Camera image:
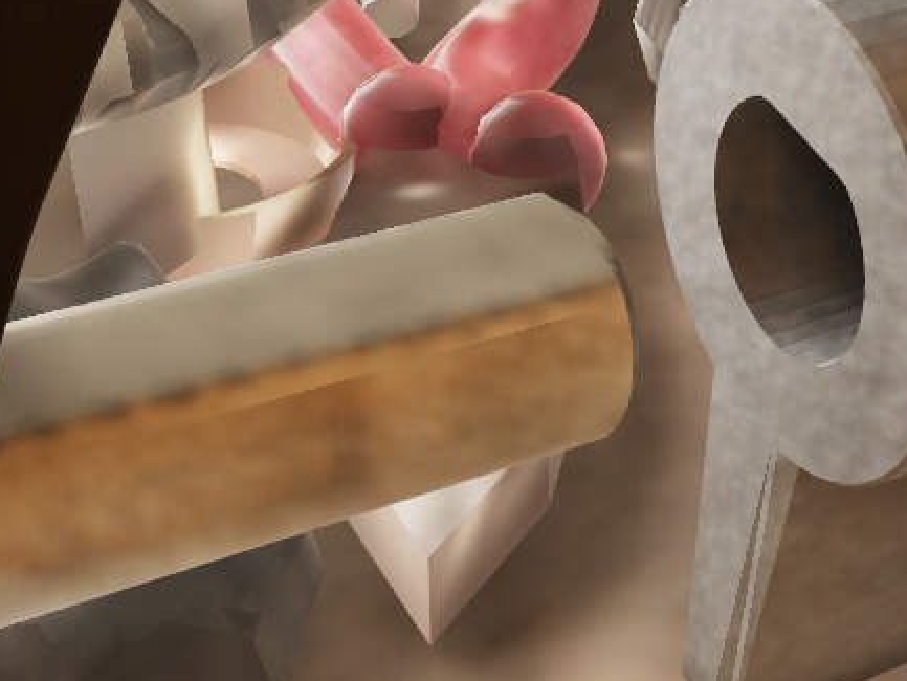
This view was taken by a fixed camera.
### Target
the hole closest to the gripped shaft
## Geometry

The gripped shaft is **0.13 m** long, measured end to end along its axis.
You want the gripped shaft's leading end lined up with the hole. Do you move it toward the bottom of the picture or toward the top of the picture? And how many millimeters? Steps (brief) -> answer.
Leading end at (581, 311), hole at (786, 231)
Gap along the axis ≈ 18.7 mm
Pushed straight in, it lands at (781, 251)
Its miss has a component of 17.8 px toward the bottom of the picture
Scale that way ≈ 12.09 px/mm
Offset = 17.8 / 12.09 = 1.5 mm
Answer: Up, 1.5 mm
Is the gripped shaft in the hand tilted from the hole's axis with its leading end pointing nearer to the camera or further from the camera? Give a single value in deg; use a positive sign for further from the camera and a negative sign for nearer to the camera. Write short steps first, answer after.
If it were straight, the gripped shaft would be seen about 65° from end-on
It's seen about 62° from end-on
Its tail end leans 65 - 62 = 3° nearer to the camera, so its leading end points further from the camera
Answer: 3
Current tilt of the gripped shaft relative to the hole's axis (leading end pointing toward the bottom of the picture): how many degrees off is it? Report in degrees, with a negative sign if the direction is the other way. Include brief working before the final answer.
Leading end at (581, 311)
30 mm back along its center line: (220, 413)
If it were straight, that would be at (214, 422)
The difference has a component of 8.0 px toward the top of the picture
At about 13.83 px/mm, that's 8.0 / 13.83 = 0.6 mm
Its tail end leans asin(0.6 / 30) = 1° that way, so its leading end points toward the bottom of the picture
Answer: 1
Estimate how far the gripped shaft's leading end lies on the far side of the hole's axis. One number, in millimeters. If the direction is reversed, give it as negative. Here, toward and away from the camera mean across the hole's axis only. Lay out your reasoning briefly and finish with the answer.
Leading end at (581, 311), hole at (786, 231)
Gap along the axis ≈ 18.7 mm
Pushed straight in, it lands at (781, 251)
Its miss has a component of 10.7 px further from the camera
Scale that way ≈ 5.86 px/mm
Offset = 10.7 / 5.86 = 1.8 mm
Answer: 1.8
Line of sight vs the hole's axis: 61°
